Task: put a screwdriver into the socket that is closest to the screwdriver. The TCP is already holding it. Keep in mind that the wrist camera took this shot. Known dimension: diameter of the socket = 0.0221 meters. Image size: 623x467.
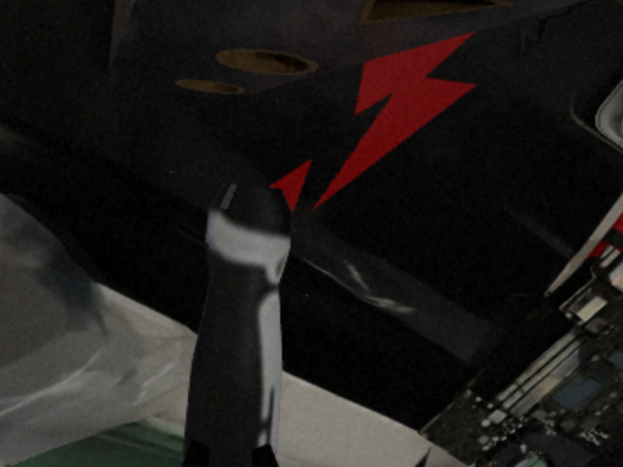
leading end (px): (252, 186)
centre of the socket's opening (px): (266, 63)
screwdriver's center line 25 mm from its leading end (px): (243, 293)
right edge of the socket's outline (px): (308, 67)
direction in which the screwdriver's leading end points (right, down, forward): [0.09, -0.99, 0.12]
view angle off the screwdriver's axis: 88°
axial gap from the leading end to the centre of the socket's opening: 31.8 mm
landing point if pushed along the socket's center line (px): (266, 54)
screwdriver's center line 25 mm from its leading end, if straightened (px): (241, 290)
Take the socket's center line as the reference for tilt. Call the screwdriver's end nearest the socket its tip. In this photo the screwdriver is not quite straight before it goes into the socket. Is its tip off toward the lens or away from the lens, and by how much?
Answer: Away from the lens, 6°
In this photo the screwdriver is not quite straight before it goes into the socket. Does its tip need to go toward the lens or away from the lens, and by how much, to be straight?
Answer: Toward the lens, 6°
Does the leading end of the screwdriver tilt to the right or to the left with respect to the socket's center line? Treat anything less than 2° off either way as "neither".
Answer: neither
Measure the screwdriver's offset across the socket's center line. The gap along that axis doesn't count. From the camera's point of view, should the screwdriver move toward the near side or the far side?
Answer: Toward the far side.
